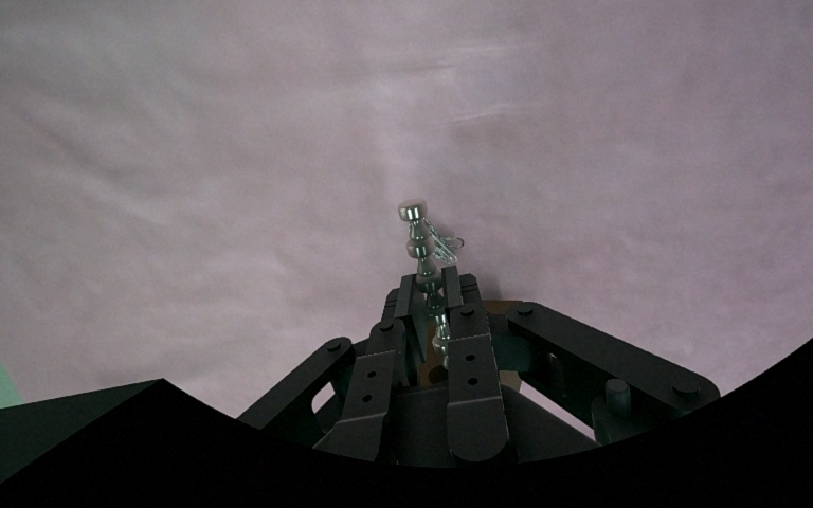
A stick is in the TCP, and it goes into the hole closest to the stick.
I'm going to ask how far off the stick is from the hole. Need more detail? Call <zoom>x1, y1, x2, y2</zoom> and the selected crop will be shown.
<zoom>400, 270, 530, 400</zoom>
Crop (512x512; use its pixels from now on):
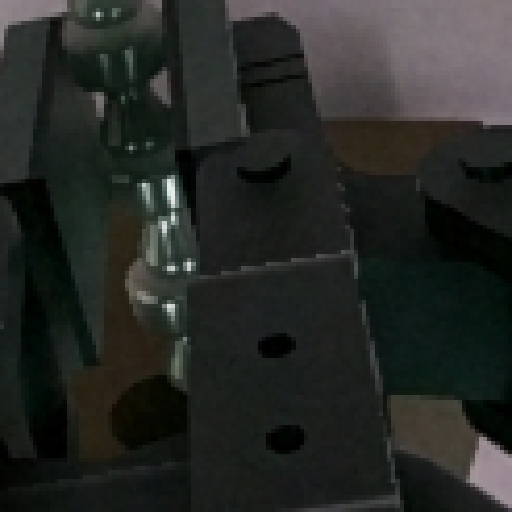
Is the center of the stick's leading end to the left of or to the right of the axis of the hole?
right
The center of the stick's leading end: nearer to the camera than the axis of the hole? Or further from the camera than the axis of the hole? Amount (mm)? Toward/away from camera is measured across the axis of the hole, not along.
further, 1 mm
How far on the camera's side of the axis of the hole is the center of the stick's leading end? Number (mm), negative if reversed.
-1
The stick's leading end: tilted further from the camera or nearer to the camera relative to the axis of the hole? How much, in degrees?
nearer, 1 degree
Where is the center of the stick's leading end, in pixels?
(203, 375)
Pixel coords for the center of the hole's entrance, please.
(165, 411)
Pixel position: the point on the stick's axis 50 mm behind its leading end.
(105, 13)
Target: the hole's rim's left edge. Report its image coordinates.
(109, 426)
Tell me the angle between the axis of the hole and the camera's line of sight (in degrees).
50 degrees
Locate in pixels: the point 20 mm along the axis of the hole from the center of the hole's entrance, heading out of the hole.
(126, 278)
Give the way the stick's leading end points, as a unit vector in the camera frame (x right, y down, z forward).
[0.26, 0.89, 0.37]
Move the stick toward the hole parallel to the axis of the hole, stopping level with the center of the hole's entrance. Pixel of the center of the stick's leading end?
(208, 393)
